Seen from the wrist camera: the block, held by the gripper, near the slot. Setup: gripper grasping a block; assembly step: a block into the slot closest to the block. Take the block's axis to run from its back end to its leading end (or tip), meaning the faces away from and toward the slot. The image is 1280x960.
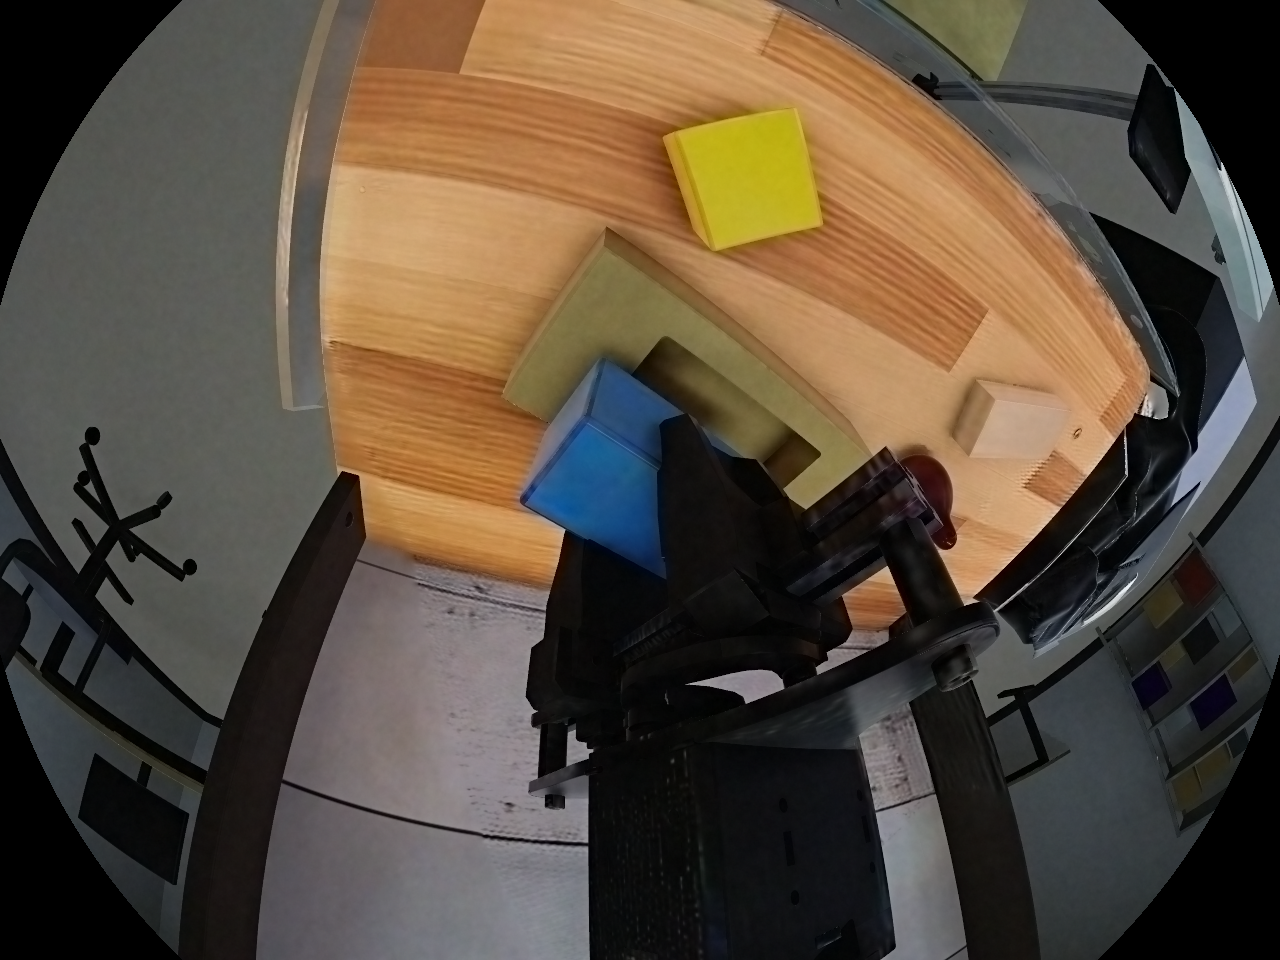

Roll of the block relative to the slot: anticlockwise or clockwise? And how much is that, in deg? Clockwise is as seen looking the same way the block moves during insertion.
0°

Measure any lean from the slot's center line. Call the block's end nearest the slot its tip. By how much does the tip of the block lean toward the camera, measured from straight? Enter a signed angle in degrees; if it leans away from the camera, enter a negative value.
-3°

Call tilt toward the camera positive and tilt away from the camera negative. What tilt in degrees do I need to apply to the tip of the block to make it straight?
+3°
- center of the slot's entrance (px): (717, 437)
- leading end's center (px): (665, 456)
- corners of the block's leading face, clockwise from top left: (602, 353), (779, 481), (711, 535), (542, 431)
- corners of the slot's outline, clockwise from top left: (665, 334), (823, 454), (753, 514), (593, 421)
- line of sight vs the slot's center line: 37°
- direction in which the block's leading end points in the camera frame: [0.06, -0.63, 0.77]
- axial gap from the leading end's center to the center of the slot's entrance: 8 mm
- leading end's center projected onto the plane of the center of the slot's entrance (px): (662, 438)
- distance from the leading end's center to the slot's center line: 16 mm
